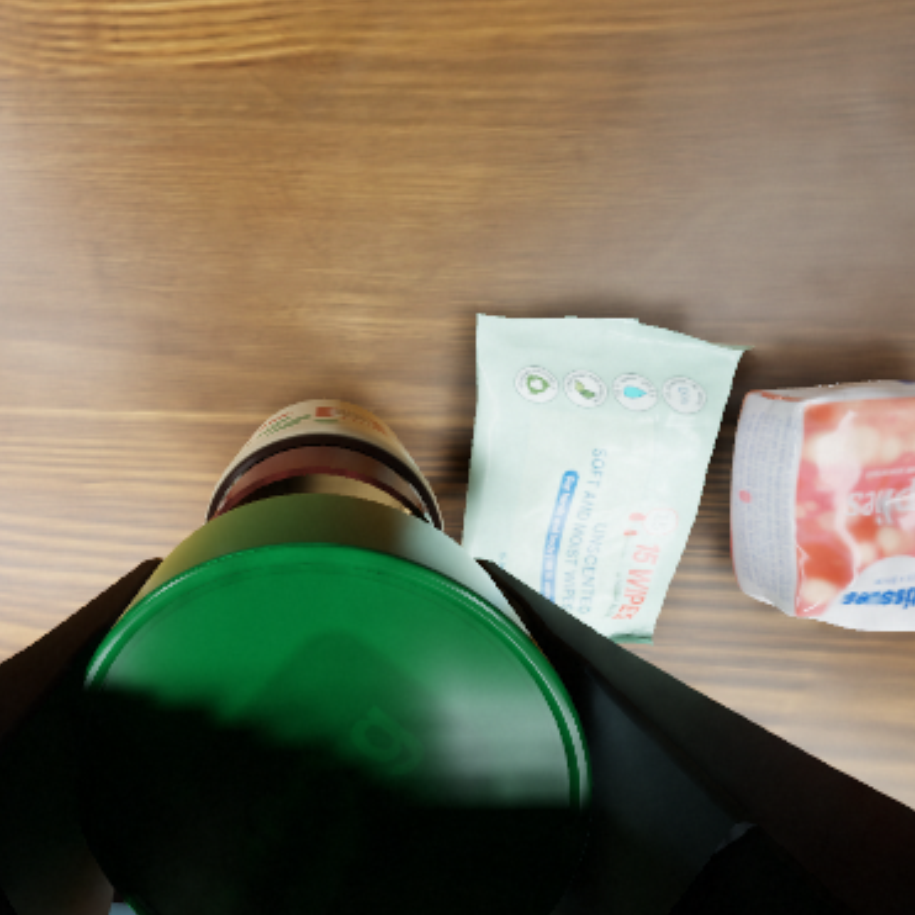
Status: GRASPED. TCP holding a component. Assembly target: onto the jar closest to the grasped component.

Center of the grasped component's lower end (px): (318, 685)
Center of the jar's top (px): (318, 589)
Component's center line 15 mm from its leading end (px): (316, 758)
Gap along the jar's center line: 29.5 mm
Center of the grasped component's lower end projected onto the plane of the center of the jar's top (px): (321, 590)
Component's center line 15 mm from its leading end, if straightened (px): (315, 765)
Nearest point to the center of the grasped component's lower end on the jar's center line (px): (314, 683)

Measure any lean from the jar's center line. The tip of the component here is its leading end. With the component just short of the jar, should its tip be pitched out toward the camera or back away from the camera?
Out toward the camera

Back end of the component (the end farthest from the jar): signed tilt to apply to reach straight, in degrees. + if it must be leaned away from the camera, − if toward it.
4°

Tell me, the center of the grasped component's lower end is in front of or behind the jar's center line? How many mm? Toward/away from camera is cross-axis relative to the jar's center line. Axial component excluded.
Behind, 0.2 mm
